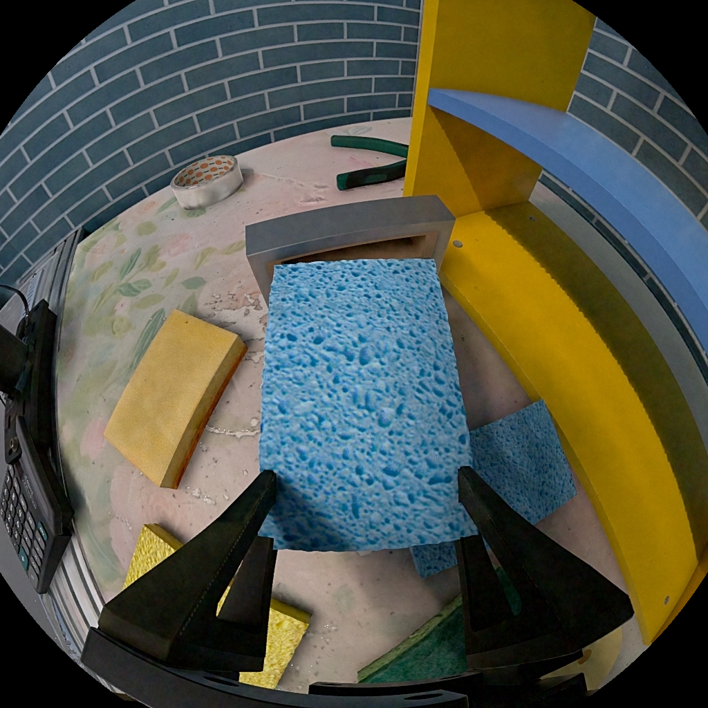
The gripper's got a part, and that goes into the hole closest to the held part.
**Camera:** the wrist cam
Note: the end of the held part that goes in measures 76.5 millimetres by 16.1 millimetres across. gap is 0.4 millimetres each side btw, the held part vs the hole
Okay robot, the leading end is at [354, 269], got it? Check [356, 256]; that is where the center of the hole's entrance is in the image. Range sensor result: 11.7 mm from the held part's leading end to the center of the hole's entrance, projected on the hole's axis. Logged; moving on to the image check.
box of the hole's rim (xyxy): [280, 234, 426, 283]
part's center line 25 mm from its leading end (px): [357, 312]
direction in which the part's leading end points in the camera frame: [-0.04, -0.91, 0.41]
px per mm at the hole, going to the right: 1.9
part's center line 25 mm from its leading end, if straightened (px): [369, 309]
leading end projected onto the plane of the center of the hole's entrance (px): [348, 253]

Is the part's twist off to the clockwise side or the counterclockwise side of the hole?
counterclockwise

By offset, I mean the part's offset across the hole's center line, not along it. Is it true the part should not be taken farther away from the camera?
No
